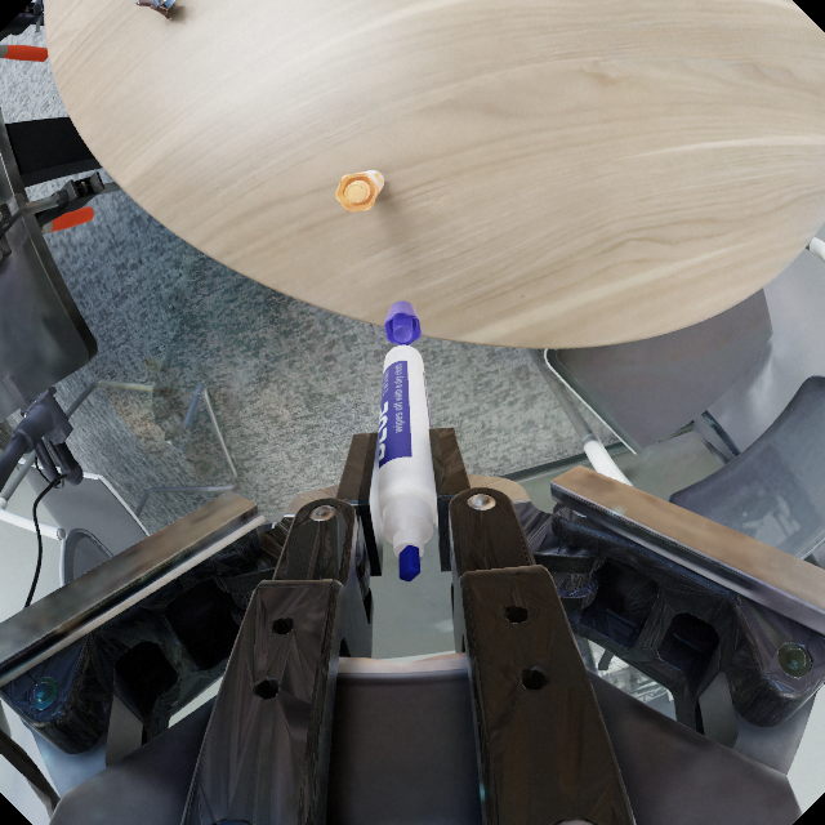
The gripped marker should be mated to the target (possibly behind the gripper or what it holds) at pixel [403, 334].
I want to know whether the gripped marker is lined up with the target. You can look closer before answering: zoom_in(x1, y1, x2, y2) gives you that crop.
zoom_in(350, 270, 490, 410)
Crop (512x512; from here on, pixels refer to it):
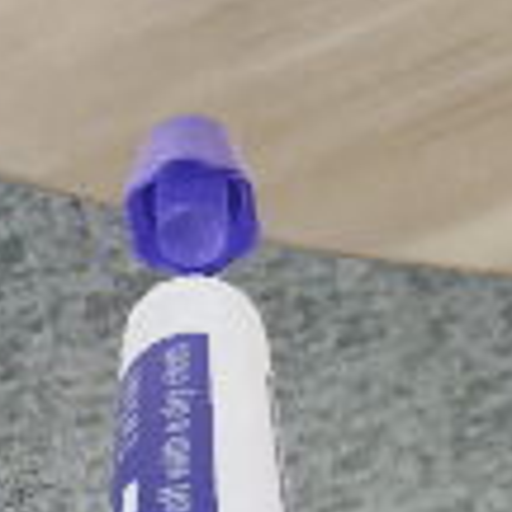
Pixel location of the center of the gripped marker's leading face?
[194, 339]
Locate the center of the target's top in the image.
[192, 237]
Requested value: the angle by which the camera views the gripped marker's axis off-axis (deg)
24°
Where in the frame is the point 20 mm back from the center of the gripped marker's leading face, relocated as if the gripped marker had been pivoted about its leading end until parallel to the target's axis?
[197, 426]
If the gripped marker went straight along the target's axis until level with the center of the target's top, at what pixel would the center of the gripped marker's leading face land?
[191, 252]
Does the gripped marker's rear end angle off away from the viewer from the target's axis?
No
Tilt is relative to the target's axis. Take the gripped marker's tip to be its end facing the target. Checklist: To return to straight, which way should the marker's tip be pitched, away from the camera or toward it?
The tip should be pitched 5° toward the camera.
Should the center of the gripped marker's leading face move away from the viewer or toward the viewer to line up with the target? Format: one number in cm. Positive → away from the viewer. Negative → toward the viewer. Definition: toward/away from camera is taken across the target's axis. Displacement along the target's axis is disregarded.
-0.23
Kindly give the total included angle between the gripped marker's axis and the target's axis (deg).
5°
